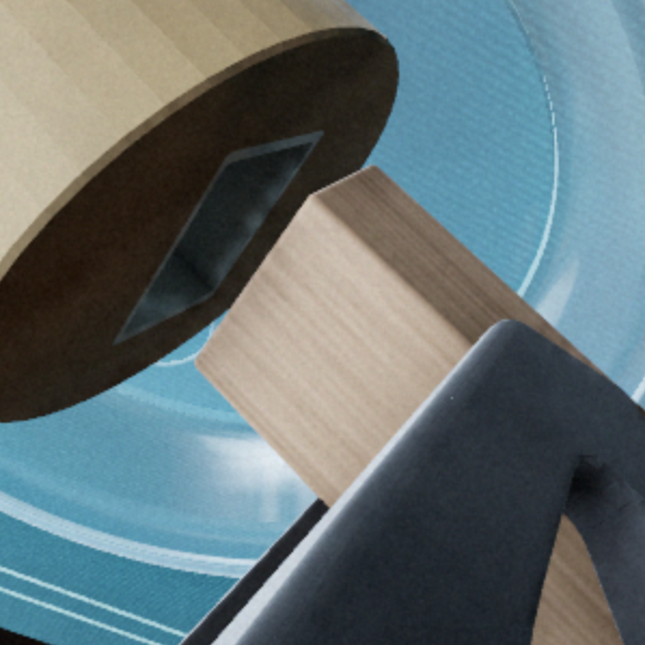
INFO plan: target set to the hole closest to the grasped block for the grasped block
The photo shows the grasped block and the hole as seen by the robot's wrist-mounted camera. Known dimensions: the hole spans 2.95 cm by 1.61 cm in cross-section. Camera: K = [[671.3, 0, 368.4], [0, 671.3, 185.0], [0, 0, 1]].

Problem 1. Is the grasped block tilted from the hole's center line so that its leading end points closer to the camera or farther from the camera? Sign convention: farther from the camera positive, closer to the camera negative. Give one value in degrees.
-2.5
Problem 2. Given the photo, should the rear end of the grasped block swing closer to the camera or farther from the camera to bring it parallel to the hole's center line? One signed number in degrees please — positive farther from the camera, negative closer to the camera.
-2.5
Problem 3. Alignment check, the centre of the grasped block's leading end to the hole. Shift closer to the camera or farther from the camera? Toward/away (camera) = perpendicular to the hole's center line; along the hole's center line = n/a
farther
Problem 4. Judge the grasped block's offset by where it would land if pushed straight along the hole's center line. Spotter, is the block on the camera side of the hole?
Yes
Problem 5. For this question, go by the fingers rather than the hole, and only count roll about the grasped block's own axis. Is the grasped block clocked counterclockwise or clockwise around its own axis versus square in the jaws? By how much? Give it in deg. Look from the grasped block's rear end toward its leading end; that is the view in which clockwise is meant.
0.8° clockwise
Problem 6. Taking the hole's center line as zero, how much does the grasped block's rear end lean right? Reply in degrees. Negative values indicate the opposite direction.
2.6
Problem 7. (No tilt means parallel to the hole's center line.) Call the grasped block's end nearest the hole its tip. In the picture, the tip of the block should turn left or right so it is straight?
right
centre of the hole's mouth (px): (218, 238)
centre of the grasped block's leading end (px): (281, 263)
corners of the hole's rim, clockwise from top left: (227, 163), (314, 141), (211, 291), (121, 335)
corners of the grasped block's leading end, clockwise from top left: (308, 193), (374, 160), (262, 312), (188, 364)
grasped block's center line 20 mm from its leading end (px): (414, 394)
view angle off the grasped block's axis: 78.6°
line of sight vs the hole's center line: 71.0°
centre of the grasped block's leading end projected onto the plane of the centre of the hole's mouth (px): (227, 204)
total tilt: 3.6°
